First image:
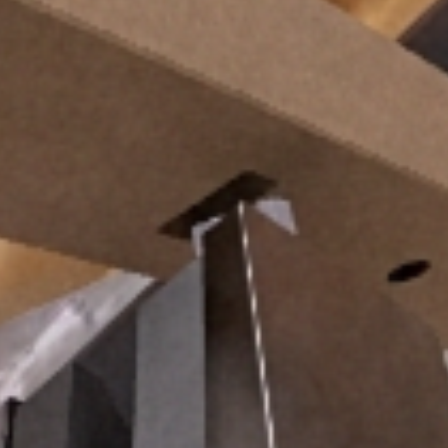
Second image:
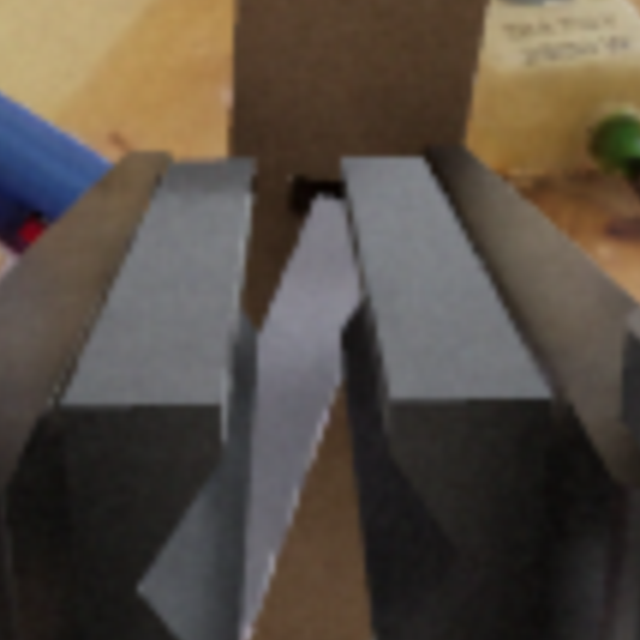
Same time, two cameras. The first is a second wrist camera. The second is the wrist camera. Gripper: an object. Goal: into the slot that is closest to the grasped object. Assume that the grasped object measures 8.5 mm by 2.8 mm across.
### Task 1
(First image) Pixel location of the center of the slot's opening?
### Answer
(217, 207)

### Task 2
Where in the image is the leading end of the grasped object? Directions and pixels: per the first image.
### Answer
(239, 213)

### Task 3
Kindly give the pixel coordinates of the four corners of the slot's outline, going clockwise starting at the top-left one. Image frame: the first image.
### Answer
(153, 231), (247, 170), (281, 183), (189, 241)

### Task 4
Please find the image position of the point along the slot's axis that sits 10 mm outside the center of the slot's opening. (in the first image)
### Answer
(249, 312)

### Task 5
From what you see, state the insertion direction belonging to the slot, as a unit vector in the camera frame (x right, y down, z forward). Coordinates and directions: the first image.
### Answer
[-0.24, -0.84, 0.49]

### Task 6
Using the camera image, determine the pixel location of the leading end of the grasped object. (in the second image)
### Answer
(355, 212)

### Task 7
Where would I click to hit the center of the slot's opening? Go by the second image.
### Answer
(339, 200)

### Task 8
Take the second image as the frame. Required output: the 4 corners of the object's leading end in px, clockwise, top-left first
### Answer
(316, 193), (396, 213), (394, 231), (316, 212)

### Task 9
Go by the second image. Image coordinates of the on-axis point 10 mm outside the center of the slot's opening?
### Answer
(333, 261)

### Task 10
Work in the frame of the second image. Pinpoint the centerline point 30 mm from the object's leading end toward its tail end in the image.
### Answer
(265, 447)

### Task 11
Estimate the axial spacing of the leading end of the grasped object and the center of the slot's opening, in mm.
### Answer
1.5 mm

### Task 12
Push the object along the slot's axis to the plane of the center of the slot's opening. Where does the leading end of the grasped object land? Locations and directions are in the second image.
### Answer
(356, 203)

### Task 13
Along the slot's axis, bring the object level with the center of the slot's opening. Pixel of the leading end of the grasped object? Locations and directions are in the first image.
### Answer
(234, 197)

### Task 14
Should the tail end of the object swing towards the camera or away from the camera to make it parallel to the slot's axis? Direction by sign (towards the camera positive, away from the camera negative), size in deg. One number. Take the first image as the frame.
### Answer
15

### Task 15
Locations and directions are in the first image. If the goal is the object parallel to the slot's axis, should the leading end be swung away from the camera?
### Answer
yes

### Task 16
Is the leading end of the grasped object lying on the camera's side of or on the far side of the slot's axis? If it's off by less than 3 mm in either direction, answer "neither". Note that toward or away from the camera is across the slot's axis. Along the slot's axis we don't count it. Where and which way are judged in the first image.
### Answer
neither

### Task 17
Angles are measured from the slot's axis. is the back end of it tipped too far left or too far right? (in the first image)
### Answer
left

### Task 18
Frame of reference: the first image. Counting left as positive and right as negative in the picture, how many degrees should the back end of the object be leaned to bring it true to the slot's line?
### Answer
-5°

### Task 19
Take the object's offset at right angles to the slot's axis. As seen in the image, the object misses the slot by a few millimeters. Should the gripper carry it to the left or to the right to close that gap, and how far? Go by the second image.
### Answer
To the left, 1.8 mm

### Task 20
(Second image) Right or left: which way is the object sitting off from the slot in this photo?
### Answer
right

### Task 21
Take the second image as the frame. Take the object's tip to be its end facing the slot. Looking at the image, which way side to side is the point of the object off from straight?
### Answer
Right
